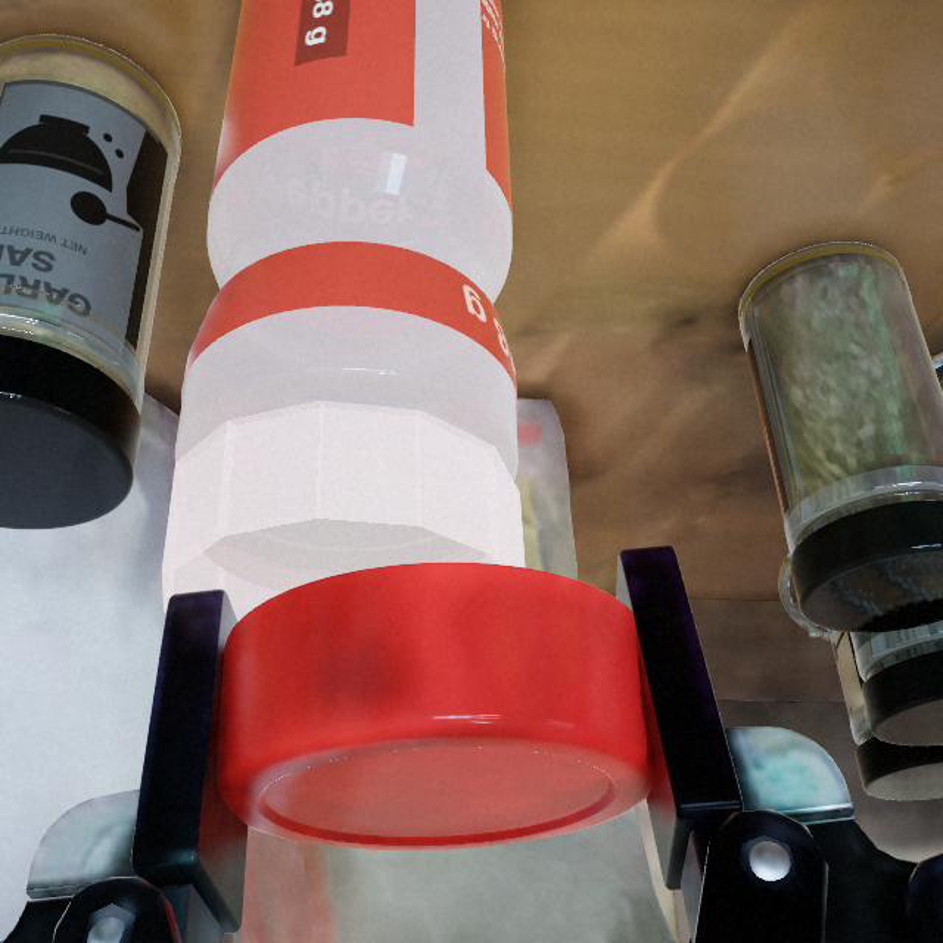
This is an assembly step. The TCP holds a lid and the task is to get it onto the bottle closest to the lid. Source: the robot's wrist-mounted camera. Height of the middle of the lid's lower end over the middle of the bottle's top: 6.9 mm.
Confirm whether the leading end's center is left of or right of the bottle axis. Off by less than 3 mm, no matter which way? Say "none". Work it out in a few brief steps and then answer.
Leading end at (436,654), bottle at (345,602)
Gap along the axis ≈ 6.9 mm
Pushed straight on, it lands at (435,606)
Its miss has a component of 90.0 px right
Scale that way ≈ 7.45 px/mm
Offset = 90.0 / 7.45 = 12.1 mm
Final answer: Right
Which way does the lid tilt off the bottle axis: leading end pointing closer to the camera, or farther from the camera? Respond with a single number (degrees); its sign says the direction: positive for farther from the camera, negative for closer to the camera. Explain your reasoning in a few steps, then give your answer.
If it were straight, the lid would be seen about 68° from end-on
It's seen about 68° from end-on
Its tail end leans 68 - 68 = 0°
Final answer: 0
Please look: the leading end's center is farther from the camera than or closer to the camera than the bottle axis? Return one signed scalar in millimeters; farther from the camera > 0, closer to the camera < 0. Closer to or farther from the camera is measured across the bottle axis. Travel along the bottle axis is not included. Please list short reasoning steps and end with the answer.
Leading end at (436,654), bottle at (345,602)
Gap along the axis ≈ 6.9 mm
Pushed straight on, it lands at (435,606)
Its miss has a component of 5.0 px farther from the camera
Scale that way ≈ 3.13 px/mm
Offset = 5.0 / 3.13 = 1.6 mm
Final answer: 1.6
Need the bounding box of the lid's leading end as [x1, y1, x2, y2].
[226, 560, 644, 722]
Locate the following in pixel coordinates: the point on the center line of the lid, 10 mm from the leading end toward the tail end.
(437,728)
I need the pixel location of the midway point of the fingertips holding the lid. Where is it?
(429,591)
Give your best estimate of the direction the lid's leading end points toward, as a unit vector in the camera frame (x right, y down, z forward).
[-0.04, -0.85, 0.53]
